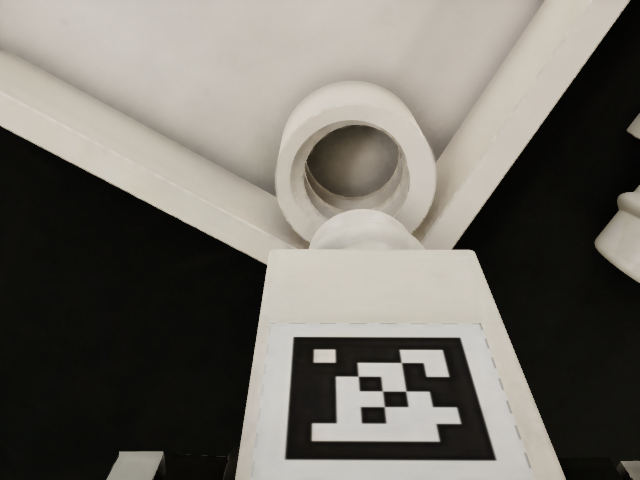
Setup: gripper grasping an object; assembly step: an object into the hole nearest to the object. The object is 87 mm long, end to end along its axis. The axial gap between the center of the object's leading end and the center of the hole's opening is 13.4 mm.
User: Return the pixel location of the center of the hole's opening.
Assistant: (351, 178)
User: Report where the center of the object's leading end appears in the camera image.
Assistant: (361, 254)
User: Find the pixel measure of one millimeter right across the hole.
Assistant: 5.0
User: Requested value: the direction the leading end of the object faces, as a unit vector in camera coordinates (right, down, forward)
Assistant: [0.01, -0.46, 0.89]
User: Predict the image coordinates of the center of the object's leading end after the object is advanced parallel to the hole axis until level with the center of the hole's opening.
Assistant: (357, 228)
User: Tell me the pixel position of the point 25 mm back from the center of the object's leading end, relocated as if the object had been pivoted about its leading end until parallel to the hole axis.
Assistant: (370, 320)
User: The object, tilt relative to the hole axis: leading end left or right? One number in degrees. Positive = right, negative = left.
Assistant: 1
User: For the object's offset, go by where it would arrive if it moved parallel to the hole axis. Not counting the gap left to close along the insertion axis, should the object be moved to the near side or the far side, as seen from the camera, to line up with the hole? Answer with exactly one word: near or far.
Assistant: near
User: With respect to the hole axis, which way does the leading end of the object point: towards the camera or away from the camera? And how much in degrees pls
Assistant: 4° towards
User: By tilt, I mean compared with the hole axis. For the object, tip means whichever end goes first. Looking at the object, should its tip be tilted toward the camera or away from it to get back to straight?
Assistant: away
